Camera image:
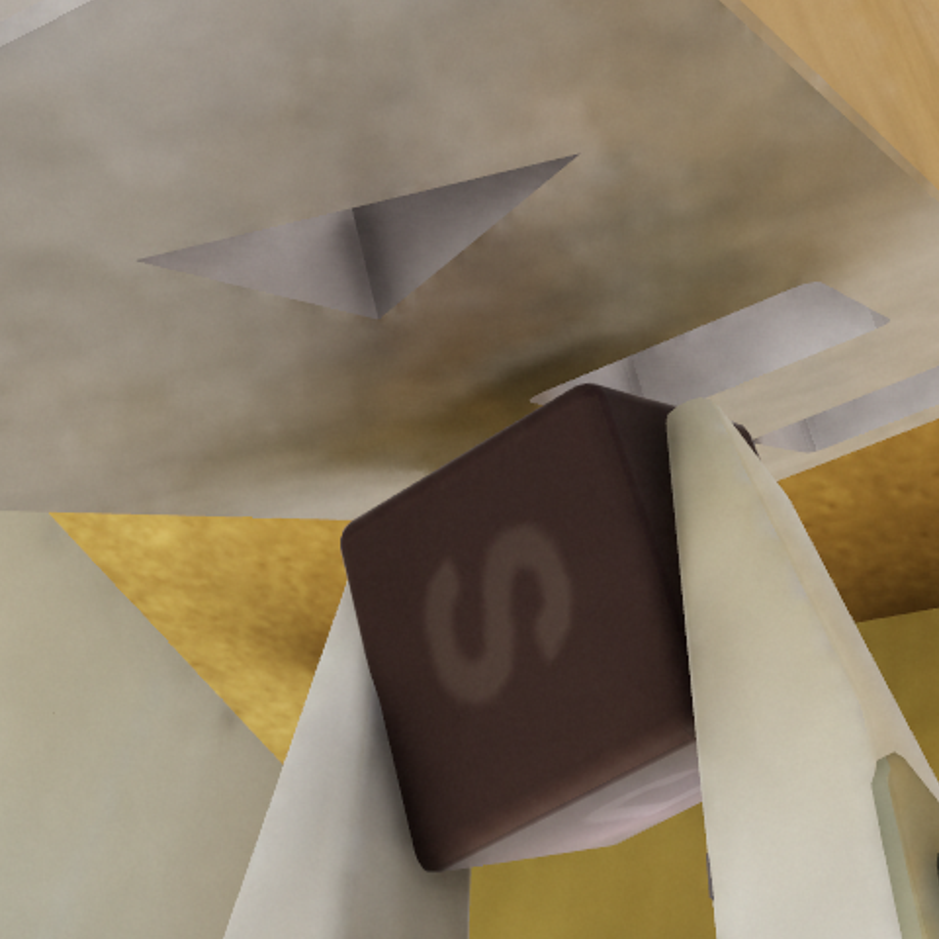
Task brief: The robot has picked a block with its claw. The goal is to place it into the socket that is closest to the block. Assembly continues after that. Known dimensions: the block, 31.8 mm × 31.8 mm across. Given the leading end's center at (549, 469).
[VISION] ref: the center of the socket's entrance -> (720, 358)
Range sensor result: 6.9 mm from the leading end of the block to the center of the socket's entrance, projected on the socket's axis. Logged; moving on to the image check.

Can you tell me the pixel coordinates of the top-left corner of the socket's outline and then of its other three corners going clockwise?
(521, 401), (815, 278), (894, 321), (643, 423)

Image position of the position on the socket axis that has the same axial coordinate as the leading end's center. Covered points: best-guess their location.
(740, 420)

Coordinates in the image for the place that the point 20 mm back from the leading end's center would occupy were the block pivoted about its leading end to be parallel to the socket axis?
(605, 674)

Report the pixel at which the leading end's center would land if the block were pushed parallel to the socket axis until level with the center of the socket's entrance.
(531, 403)

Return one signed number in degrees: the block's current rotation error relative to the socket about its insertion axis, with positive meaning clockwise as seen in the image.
-7

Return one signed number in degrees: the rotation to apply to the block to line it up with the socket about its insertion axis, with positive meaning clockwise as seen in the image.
7

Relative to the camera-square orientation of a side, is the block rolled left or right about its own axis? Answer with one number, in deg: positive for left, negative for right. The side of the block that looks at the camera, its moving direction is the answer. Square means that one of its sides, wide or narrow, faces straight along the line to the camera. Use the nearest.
30

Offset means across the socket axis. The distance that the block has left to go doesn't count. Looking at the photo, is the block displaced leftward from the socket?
Yes

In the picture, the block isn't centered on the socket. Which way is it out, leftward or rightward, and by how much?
Leftward, 20 mm

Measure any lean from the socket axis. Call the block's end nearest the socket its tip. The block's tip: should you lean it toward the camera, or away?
toward

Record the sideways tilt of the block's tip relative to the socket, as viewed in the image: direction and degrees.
Left, 2°

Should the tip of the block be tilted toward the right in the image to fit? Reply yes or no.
yes

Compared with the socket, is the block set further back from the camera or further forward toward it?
Further forward

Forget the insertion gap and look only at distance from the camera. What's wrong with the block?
Too close to the camera.
